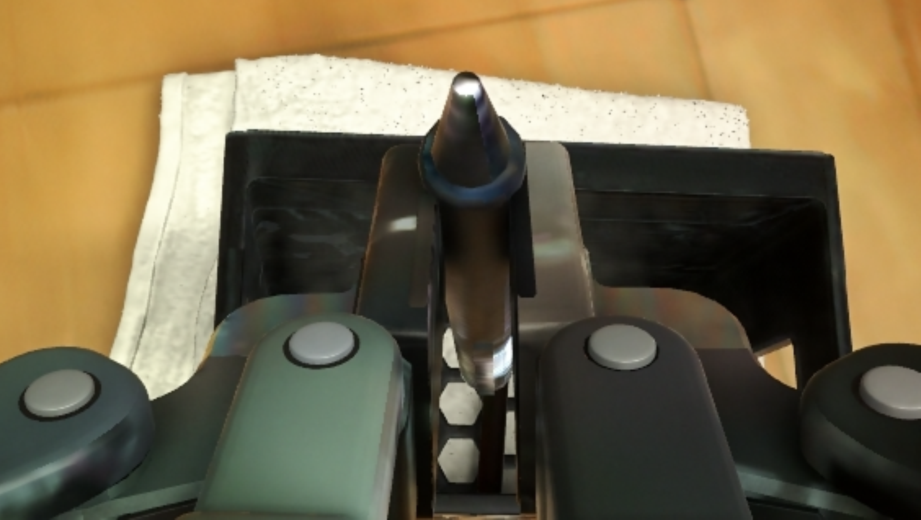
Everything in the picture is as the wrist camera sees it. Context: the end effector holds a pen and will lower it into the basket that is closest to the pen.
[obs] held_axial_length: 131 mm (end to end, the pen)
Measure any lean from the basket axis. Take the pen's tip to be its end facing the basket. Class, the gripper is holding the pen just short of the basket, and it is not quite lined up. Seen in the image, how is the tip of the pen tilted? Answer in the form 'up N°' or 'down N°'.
down 2°
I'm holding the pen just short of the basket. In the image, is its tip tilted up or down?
Down
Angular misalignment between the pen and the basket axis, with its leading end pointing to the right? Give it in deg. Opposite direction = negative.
9
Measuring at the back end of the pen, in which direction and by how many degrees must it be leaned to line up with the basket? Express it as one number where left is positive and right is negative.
-9°
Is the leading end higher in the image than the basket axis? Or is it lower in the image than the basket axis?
lower
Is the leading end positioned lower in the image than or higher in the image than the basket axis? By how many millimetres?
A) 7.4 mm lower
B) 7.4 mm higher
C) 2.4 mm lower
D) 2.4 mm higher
A
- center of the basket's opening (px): [544, 336]
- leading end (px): [486, 366]
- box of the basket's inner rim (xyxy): [230, 178, 853, 500]
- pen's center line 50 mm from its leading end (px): [482, 307]
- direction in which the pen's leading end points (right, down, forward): [0.09, 0.30, 0.95]
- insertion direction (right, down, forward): [-0.08, 0.27, 0.96]
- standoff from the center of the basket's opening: 7.1 mm
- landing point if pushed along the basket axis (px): [481, 371]
